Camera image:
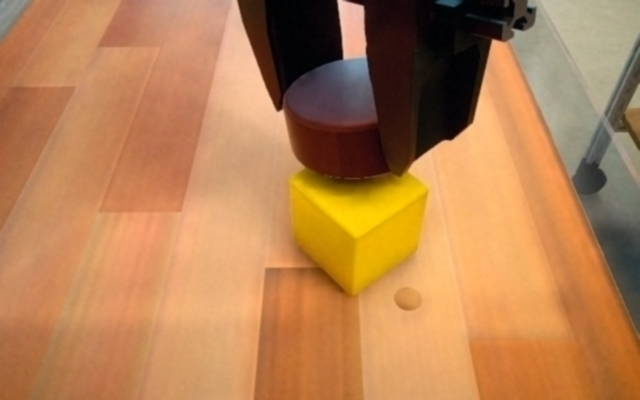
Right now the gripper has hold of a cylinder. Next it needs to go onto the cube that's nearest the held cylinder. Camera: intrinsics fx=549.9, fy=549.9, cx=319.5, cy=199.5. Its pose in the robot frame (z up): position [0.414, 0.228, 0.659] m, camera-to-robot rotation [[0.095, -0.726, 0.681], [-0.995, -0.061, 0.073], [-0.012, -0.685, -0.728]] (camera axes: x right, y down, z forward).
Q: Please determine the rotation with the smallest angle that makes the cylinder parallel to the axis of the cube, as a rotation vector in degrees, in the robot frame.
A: [8, -7, 0]
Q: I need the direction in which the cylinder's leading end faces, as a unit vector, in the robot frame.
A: [-0.13, -0.14, -0.98]
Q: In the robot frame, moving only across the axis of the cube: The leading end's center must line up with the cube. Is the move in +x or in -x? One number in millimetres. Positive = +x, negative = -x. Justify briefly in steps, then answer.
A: Move right ≈ -0.4 mm, along [0.01, -1.00, 0.00]
Move away from the camera ≈ -12.6 mm, along [1.00, 0.01, 0.00]
x: -0.4 × 0.01 + -12.6 × 1.0 = -12.6 mm
Answer: -12.6
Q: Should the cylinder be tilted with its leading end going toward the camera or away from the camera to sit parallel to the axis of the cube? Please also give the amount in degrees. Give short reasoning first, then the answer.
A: Leading end at (362, 138)
10 mm back along its center line: (358, 108)
If it were straight, that would be at (363, 111)
The difference has a component of 2.8 px away from the camera
At about 2.18 px/mm, that's 2.8 / 2.18 = 1.3 mm
Its upper end leans asin(1.3 / 10) = 7° that way, so its leading end points toward the camera
Answer: Away, 7°
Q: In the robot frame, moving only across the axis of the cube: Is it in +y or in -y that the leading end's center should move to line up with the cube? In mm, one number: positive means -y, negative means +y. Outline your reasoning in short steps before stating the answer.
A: Move right ≈ -0.4 mm, along [0.01, -1.00, 0.00]
Move away from the camera ≈ -12.6 mm, along [1.00, 0.01, 0.00]
y: -0.4 × -1.0 + -12.6 × 0.01 = 0.3 mm
Answer: -0.3
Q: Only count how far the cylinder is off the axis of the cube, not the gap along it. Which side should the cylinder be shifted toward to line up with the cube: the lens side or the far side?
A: the lens side
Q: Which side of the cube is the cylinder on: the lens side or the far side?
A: the far side
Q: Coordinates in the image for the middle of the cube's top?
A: (358, 181)
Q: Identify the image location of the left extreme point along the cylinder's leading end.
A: (292, 143)
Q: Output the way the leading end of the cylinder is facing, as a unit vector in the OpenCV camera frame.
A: [0.14, 0.77, 0.62]
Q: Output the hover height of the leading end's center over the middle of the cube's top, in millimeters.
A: 5.5 mm
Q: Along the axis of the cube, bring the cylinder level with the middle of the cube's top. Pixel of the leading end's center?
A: (361, 152)
